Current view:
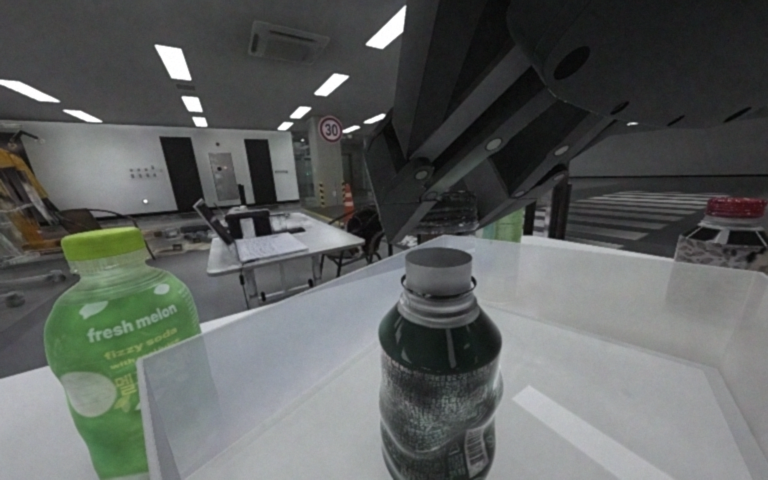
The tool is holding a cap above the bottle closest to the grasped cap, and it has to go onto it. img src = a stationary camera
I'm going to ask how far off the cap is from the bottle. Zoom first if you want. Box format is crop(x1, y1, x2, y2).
crop(360, 180, 490, 310)
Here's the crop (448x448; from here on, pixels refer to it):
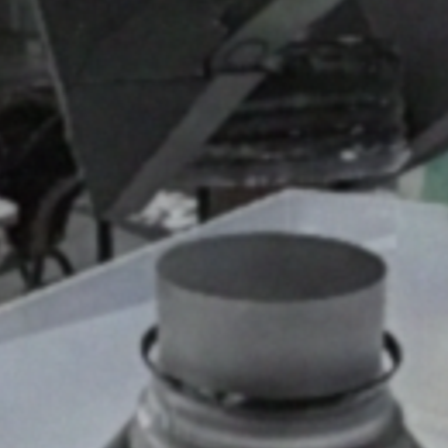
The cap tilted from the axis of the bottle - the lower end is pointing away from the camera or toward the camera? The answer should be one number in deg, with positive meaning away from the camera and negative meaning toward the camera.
-9
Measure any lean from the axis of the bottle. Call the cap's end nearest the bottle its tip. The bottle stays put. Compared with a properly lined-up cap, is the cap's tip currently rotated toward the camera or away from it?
The tip is rotated 9° toward the camera.
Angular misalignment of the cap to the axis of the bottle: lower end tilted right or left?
Right
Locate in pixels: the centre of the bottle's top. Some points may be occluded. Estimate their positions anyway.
(268, 262)
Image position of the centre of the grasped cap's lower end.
(267, 175)
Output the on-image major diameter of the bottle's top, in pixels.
231
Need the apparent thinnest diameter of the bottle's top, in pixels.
71
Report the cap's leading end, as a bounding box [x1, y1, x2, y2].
[137, 165, 407, 187]
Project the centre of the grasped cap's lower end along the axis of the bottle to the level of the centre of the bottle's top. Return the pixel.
(267, 262)
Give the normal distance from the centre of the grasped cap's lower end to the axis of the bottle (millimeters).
0.1
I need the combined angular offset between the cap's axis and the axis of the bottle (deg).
9
